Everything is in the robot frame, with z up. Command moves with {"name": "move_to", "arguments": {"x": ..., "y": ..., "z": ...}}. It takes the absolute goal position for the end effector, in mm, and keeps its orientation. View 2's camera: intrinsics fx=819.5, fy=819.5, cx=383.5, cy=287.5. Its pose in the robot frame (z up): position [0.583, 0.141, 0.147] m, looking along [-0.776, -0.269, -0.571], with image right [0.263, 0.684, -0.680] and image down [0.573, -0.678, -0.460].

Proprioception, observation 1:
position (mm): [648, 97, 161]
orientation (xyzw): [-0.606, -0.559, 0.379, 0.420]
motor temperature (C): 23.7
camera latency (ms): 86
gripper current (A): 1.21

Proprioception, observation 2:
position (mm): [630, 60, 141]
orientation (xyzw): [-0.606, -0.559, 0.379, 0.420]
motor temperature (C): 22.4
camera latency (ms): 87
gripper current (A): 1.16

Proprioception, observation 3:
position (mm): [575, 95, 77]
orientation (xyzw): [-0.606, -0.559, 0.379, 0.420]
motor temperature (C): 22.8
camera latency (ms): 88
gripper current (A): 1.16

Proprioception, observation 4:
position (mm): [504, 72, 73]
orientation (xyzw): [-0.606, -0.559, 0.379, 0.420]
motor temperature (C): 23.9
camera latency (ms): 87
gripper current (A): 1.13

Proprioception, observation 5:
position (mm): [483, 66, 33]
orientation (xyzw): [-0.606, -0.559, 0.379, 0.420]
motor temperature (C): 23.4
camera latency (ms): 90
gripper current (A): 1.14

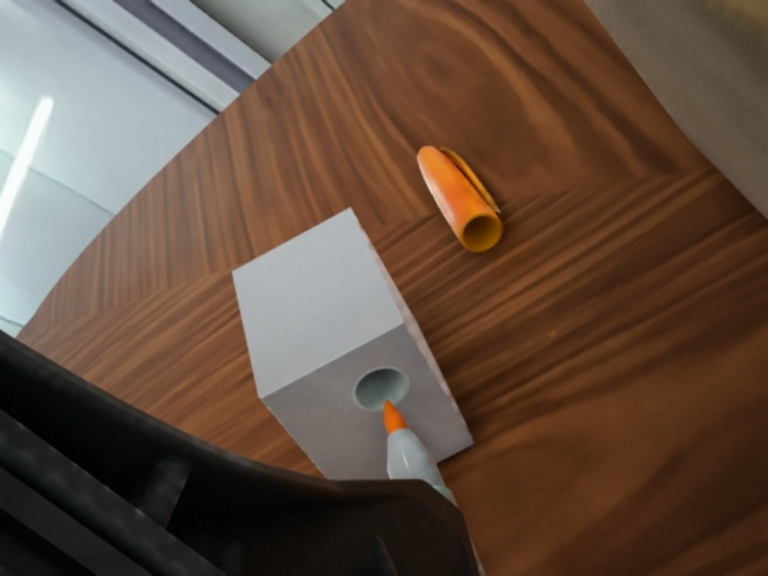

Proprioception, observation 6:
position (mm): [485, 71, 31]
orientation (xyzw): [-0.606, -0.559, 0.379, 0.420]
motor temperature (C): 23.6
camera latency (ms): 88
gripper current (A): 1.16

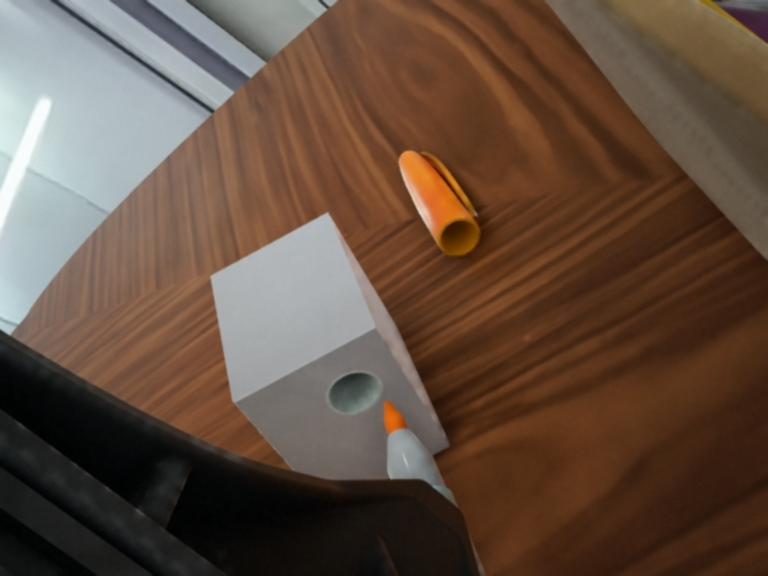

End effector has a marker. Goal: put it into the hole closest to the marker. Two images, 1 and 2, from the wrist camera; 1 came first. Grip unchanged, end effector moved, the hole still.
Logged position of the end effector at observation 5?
[483, 66, 33]

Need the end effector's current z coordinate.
31 mm
